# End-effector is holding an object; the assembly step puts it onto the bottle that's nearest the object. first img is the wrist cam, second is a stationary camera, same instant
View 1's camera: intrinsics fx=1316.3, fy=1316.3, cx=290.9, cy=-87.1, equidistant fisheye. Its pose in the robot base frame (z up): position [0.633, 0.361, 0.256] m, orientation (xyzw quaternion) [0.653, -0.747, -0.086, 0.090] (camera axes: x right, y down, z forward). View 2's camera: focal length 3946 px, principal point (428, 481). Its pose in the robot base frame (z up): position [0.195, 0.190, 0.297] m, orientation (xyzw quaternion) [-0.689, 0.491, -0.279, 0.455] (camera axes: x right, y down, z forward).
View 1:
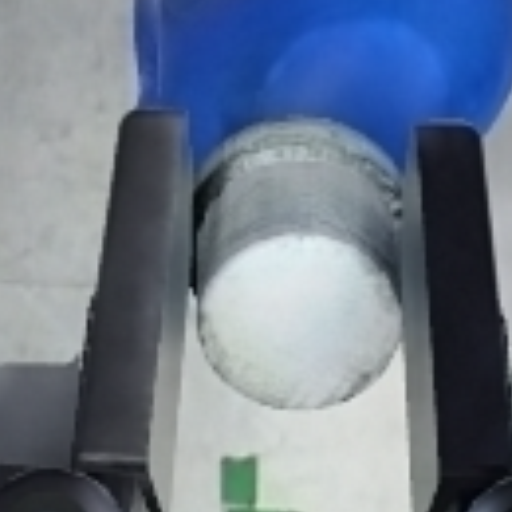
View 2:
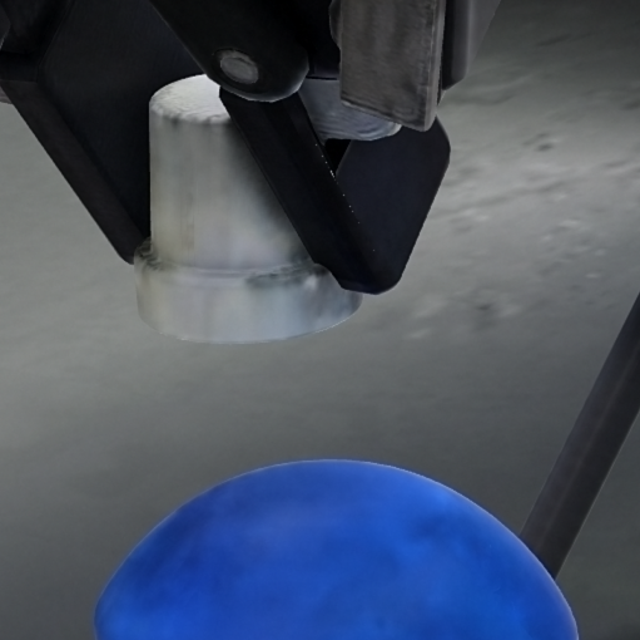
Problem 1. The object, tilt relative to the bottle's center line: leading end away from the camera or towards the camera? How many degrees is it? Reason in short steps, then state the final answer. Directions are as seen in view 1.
If it were straight, the object would be seen about 28° from end-on
It's seen about 24° from end-on
Its tail end leans 28 - 24 = 4° towards the camera, so its leading end points away from the camera
Final answer: 4° away

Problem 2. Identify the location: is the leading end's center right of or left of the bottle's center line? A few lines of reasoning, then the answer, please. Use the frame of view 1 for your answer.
Leading end at (297, 221), bottle at (333, 148)
Gap along the axis ≈ 20.5 mm
Pushed straight on, it lands at (293, 146)
Its miss has a component of 39.4 px left
Scale that way ≈ 7.96 px/mm
Offset = 39.4 / 7.96 = 4.9 mm
Final answer: Left
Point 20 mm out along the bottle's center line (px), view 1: (342, 221)
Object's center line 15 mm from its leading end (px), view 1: (299, 281)
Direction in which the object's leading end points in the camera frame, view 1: [0.00, -0.18, 0.98]
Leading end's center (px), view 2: (251, 306)
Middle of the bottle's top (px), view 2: (301, 479)
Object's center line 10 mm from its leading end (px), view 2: (245, 221)
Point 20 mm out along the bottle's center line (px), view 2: (288, 317)
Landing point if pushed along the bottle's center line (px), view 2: (265, 471)

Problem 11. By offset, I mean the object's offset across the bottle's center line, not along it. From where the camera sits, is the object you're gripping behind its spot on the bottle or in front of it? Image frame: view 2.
Behind

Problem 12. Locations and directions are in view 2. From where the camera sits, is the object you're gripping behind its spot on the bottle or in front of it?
Behind
